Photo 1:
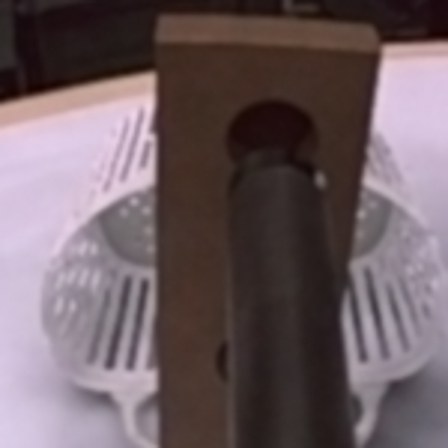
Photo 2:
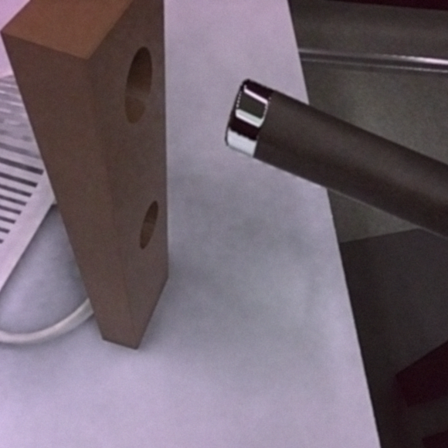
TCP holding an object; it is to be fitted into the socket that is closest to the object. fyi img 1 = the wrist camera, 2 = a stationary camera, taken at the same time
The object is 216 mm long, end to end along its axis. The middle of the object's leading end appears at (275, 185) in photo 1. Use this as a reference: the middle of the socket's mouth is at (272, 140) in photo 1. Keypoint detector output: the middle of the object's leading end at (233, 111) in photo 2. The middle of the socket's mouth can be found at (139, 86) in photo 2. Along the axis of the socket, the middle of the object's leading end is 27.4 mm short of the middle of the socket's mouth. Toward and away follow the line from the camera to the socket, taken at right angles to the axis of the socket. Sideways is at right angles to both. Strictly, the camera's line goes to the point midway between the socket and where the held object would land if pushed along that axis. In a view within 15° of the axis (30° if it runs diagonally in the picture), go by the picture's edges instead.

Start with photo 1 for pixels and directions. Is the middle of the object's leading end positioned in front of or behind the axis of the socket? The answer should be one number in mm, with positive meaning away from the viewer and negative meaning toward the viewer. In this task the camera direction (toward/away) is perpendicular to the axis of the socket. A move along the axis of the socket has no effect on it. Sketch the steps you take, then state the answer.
Photo 1: leading end at (275, 185), socket at (272, 140)
Photo 2: leading end at (233, 111), socket at (139, 86)
Let g be the gap along the axis, d the offset away from photo 1's camera, and s the offset to the right in photo 1
s ≈ -0.4 mm
In photo 1 it looks 9.1 mm out along the axis: 0.41 g + 0.91 d = 9.1
In photo 2 it looks 25.2 mm out along the axis: 0.95 g + 0.25 d + 0.21 s = 25.2
Solving: g = 27.2 mm, d = -2.3 mm
Answer: -2.3
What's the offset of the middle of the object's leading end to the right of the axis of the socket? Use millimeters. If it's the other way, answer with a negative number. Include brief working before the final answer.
Leading end at (275, 185), socket at (272, 140)
Gap along the axis ≈ 27.4 mm
Pushed straight in, it lands at (269, 132)
Its miss has a component of 2.1 px to the left
Scale that way ≈ 4.68 px/mm
Offset = 2.1 / 4.68 = 0.4 mm
Answer: -0.4
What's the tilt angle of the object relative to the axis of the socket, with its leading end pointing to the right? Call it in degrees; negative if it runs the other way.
1
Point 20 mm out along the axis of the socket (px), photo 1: (276, 179)
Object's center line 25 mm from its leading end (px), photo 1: (281, 256)
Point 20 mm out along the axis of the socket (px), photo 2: (207, 108)
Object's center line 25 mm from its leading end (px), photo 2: (317, 144)
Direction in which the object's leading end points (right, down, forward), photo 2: [-0.94, -0.33, -0.10]
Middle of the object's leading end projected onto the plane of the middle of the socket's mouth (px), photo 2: (137, 81)
